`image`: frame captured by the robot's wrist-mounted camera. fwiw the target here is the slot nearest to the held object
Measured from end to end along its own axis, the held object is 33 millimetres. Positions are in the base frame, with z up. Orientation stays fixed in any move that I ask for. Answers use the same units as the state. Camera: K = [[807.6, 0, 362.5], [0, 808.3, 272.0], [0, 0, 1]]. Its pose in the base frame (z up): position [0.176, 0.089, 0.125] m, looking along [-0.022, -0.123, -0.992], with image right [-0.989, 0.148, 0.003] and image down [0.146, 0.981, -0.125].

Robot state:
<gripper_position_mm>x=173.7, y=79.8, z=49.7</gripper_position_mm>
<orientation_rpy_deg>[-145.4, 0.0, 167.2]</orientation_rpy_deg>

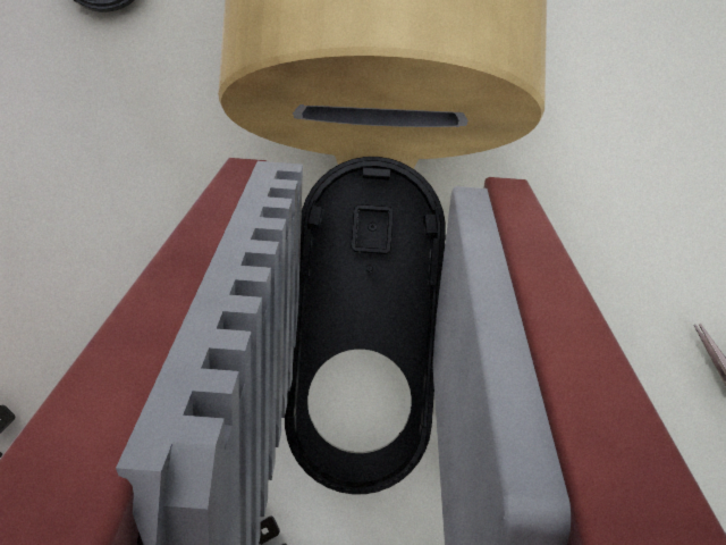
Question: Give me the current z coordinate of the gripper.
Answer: 49.7
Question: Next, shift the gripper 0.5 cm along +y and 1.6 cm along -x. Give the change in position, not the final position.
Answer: x=-16.0, y=5.0, z=0.0
